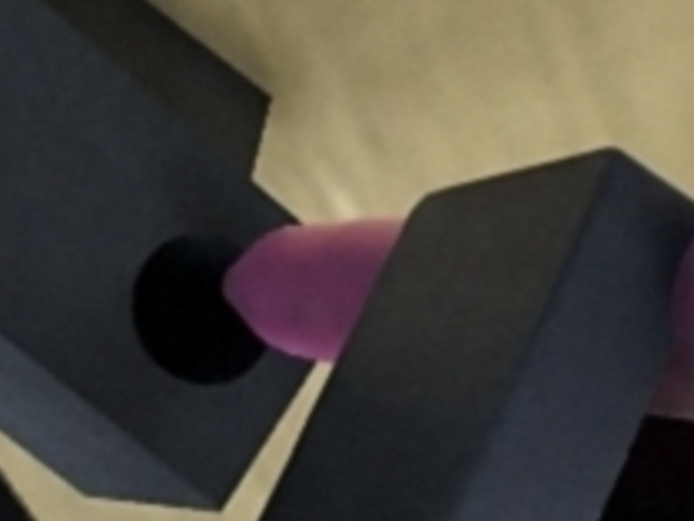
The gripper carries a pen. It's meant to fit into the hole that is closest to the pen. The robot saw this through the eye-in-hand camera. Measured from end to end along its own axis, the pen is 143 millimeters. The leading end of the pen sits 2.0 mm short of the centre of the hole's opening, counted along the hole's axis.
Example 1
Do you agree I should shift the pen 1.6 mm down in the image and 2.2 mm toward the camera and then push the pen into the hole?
No. Tilt the pen's rear end 3 degrees up in the image and 7 degrees away from the camera, pivoting on its leading end. Then make that move, and slide it straight in.
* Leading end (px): (239, 286)
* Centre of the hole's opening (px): (204, 309)
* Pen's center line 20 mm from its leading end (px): (336, 292)
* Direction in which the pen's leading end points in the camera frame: [-0.37, 0.01, 0.93]
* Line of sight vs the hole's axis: 25 degrees
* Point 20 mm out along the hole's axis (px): (327, 302)
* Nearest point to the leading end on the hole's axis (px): (215, 308)
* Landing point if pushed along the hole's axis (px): (228, 287)
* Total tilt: 7 degrees
